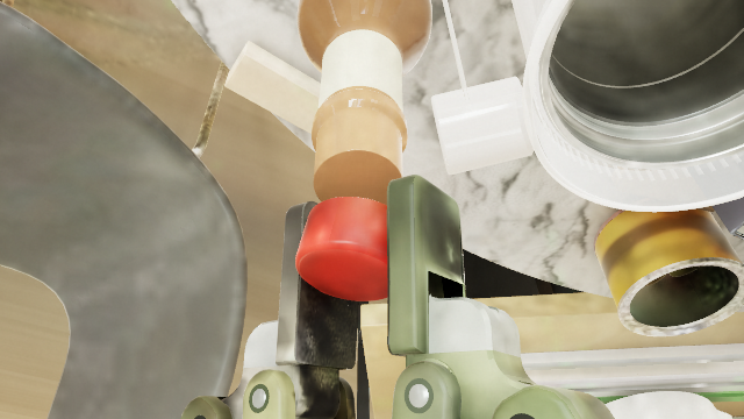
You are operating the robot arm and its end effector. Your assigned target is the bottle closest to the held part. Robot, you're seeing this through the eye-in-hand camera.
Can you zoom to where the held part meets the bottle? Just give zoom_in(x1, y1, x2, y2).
zoom_in(250, 70, 450, 270)
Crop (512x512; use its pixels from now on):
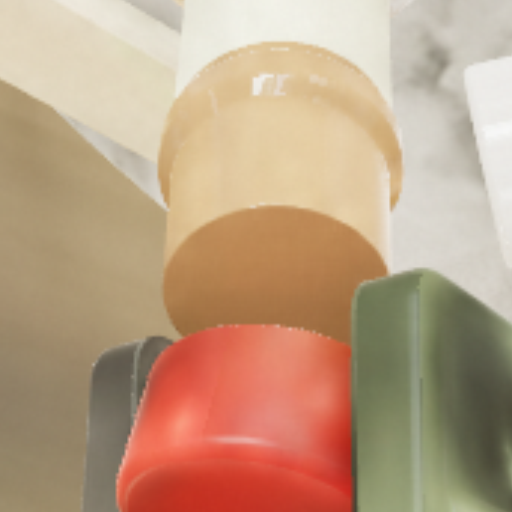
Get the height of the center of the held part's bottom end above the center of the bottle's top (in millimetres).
14.9 mm
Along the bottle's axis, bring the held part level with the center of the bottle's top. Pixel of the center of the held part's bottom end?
(282, 296)
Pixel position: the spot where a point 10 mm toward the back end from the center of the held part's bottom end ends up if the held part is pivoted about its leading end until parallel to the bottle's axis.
(281, 494)
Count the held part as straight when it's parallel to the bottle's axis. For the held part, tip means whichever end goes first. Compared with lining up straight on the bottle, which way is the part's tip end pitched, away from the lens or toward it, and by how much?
Toward the lens, 10°
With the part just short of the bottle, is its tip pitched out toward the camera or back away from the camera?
Out toward the camera
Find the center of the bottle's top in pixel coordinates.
(277, 296)
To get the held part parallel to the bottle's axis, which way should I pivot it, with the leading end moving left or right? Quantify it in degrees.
left, 8°
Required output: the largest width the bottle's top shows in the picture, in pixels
230 px
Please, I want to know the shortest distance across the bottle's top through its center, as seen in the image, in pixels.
170 px
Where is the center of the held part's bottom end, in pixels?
(282, 408)
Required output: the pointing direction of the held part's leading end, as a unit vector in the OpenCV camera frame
[0.13, -0.81, 0.57]
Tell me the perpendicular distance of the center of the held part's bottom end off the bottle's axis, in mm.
0.5 mm
